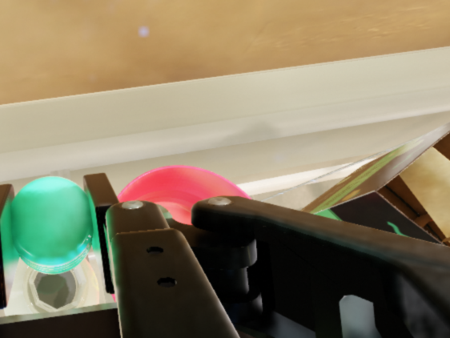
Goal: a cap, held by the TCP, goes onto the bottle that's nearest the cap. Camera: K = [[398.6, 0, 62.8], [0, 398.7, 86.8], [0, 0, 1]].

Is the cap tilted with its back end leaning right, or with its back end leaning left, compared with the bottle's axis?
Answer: left
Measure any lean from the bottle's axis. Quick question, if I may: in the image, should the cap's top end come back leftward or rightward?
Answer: It should come back 5° rightward.
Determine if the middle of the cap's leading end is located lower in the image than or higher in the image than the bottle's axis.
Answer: higher
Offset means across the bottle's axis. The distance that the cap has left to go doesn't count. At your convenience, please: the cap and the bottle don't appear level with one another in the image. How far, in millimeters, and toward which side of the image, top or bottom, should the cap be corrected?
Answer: Toward the bottom, 12.5 mm
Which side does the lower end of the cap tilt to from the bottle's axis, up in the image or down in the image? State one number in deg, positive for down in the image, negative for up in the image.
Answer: 3
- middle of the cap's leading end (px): [53, 231]
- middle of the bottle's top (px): [57, 280]
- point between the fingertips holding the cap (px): [51, 212]
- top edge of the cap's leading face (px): [54, 192]
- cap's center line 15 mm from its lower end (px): [51, 218]
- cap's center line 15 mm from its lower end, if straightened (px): [55, 221]
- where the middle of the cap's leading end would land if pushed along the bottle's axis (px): [51, 243]
